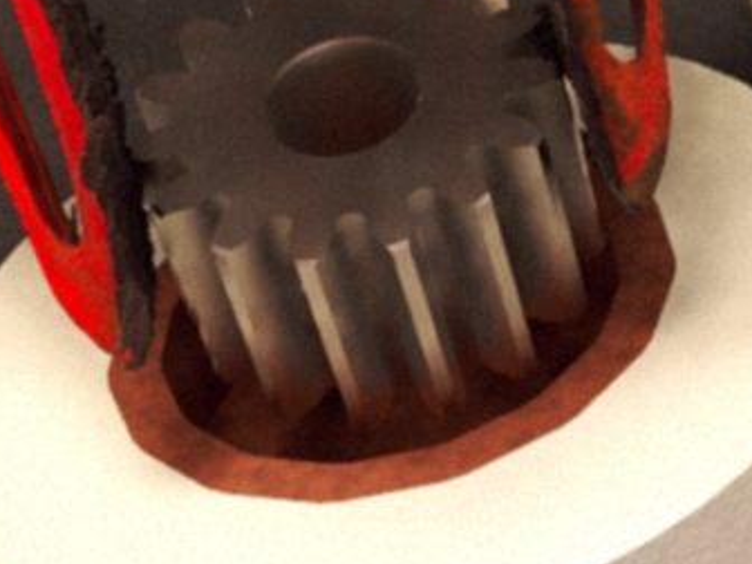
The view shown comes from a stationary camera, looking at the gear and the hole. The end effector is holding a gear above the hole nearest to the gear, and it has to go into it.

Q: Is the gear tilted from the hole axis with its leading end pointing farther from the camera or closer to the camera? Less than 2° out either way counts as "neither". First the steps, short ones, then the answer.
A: Leading end at (397, 267)
20 mm back along its center line: (354, 132)
If it were straight, that would be at (349, 107)
The difference has a component of 22.0 px closer to the camera
At about 5.57 px/mm, that's 22.0 / 5.57 = 3.9 mm
Its top leans asin(3.9 / 20) = 11° that way, so its leading end points farther from the camera
Final answer: farther
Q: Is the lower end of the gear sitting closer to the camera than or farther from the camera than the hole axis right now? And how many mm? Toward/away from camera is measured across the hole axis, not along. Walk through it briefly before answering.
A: Leading end at (397, 267), hole at (389, 305)
Gap along the axis ≈ 5.0 mm
Pushed straight in, it lands at (408, 305)
Its miss has a component of 5.9 px closer to the camera
Scale that way ≈ 5.78 px/mm
Offset = 5.9 / 5.78 = 1.0 mm
Final answer: 1.0 mm closer
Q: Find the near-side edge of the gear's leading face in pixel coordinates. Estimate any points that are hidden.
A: (443, 421)
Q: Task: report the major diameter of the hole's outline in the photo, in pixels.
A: 470
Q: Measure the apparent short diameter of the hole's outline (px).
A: 277
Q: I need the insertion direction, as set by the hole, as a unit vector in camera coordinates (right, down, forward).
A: [0.20, 0.81, 0.55]
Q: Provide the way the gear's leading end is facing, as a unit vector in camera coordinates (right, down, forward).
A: [0.17, 0.69, 0.70]
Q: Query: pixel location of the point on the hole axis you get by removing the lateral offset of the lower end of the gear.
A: (378, 266)
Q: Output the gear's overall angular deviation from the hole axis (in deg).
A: 11
